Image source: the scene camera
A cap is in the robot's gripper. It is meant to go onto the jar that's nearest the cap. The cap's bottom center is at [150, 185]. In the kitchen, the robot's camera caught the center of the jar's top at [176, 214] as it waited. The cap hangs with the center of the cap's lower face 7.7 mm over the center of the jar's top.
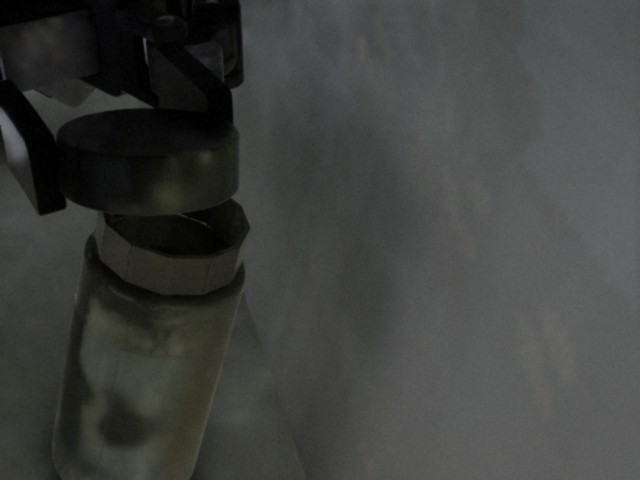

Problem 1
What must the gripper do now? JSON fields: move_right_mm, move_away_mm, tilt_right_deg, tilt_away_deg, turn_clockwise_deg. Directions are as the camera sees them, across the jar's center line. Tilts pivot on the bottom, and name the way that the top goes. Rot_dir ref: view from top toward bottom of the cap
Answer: {"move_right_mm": 7.7, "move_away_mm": 1.4, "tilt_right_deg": 11, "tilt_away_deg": -12, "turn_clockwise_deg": 0}
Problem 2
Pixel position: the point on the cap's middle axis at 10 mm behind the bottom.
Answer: [149, 147]
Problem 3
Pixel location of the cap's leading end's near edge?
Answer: [138, 217]
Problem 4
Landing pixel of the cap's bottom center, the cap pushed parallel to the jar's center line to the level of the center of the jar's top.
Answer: [145, 211]
